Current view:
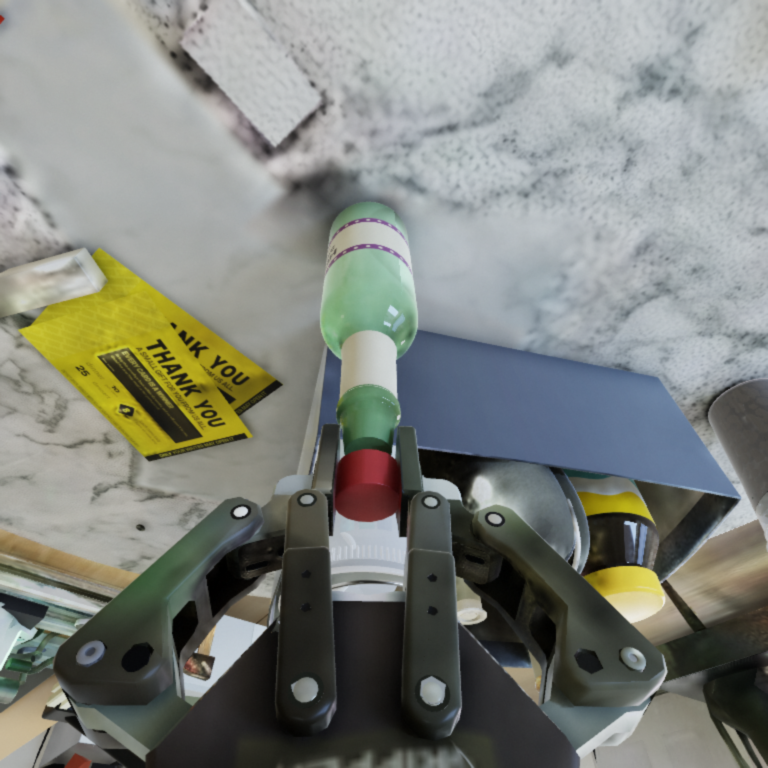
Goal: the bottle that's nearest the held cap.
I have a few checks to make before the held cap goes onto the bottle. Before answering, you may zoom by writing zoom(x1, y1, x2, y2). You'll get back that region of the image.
zoom(310, 420, 420, 530)
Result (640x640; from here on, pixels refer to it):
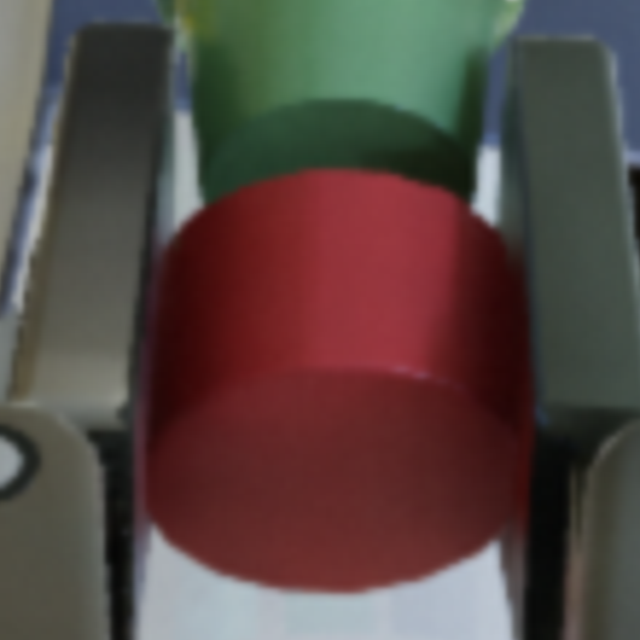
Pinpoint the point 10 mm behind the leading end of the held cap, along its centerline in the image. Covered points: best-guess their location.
[334, 422]
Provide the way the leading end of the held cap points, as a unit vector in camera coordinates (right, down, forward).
[-0.02, -0.68, 0.74]
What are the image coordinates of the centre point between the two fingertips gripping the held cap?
[340, 148]
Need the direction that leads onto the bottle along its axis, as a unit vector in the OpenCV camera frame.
[-0.02, -0.67, 0.74]
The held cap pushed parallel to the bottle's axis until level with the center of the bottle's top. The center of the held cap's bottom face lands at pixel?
[335, 210]
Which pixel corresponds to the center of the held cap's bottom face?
[335, 288]
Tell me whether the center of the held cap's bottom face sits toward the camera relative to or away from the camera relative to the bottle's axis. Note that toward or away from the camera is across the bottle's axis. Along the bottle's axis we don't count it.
Away
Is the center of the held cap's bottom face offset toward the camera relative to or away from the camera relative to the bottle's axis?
Away
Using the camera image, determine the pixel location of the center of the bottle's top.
[338, 190]
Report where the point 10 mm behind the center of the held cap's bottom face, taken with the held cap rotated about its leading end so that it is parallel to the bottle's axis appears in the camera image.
[335, 422]
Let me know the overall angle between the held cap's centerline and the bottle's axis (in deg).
0°
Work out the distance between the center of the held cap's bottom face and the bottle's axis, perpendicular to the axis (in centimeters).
0.20 cm
